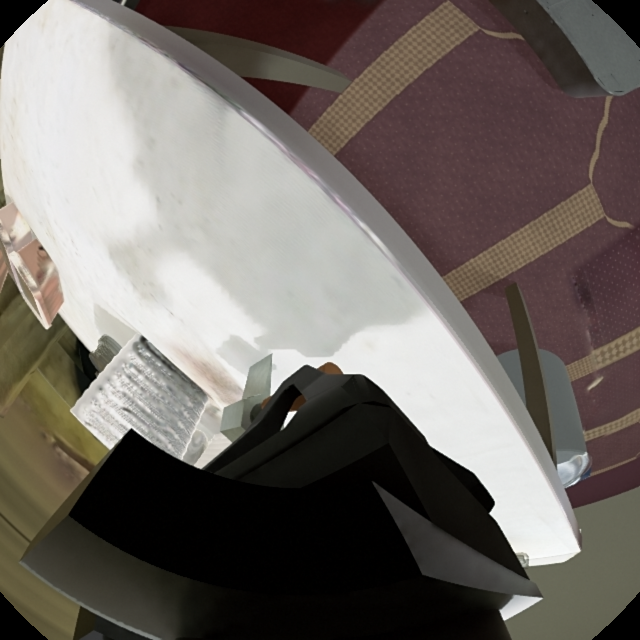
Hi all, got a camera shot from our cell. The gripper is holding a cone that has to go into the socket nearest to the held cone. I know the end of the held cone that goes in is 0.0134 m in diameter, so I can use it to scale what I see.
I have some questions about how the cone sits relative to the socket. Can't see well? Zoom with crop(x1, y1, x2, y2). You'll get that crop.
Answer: crop(220, 360, 320, 460)
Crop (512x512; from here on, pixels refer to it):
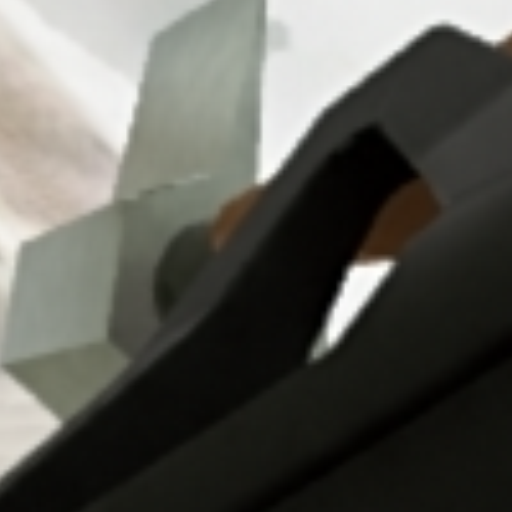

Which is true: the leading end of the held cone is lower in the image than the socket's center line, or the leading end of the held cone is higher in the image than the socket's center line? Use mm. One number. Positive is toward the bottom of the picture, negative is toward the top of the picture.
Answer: -4.5

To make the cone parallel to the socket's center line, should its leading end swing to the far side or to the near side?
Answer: Far side

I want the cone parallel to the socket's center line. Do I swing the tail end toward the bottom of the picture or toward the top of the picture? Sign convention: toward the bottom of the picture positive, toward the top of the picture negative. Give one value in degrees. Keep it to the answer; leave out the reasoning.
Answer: 1

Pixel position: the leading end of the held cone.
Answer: [236, 243]

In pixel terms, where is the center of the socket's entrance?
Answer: [227, 296]

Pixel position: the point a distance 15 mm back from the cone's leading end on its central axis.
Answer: [357, 201]

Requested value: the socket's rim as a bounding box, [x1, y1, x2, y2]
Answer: [152, 217, 297, 378]

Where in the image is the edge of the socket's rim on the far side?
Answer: [292, 275]

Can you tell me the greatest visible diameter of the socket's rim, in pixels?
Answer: 163

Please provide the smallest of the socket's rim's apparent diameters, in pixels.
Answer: 140

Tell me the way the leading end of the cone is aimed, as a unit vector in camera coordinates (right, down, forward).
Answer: [-0.79, 0.41, 0.45]

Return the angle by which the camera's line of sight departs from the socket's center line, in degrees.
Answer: 30

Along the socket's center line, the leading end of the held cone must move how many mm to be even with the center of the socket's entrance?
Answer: 5.1 mm

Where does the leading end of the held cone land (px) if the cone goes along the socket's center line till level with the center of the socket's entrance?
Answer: [210, 252]

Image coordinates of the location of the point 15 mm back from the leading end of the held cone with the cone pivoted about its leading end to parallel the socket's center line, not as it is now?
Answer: [323, 213]

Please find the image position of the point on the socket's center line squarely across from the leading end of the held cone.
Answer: [253, 289]
